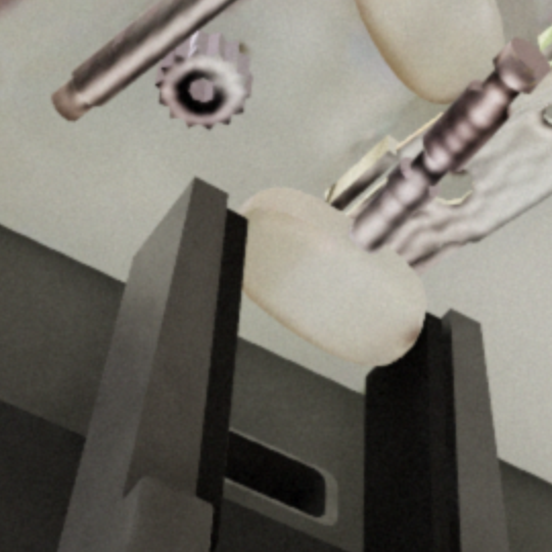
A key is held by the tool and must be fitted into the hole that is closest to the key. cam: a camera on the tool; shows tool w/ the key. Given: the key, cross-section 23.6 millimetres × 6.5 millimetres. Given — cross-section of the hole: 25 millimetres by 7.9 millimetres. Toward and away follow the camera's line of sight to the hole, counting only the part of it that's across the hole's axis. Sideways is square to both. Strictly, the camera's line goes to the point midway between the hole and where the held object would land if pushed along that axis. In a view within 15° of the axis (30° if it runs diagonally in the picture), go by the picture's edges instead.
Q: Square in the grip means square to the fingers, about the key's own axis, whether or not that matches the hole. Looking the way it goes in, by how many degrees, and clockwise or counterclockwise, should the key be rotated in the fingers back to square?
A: It should be rotated 12° counterclockwise back to square.
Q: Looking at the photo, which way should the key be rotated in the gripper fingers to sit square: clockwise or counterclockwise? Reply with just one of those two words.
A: counterclockwise
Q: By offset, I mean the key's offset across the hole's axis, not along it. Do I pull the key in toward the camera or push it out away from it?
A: Push it out away from the camera, 2.7 mm.
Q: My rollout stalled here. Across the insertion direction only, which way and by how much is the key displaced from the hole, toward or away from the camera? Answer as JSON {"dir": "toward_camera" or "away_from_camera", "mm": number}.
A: {"dir": "toward_camera", "mm": 2.7}
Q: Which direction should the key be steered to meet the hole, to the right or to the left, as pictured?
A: It should be steered to the right.
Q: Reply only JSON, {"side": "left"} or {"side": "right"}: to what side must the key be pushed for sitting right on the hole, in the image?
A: {"side": "right"}
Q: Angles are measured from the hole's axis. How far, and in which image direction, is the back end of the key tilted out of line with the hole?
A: 3° to the right
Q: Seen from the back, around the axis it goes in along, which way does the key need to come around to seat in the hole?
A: Counterclockwise
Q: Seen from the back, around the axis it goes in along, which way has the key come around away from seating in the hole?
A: Clockwise
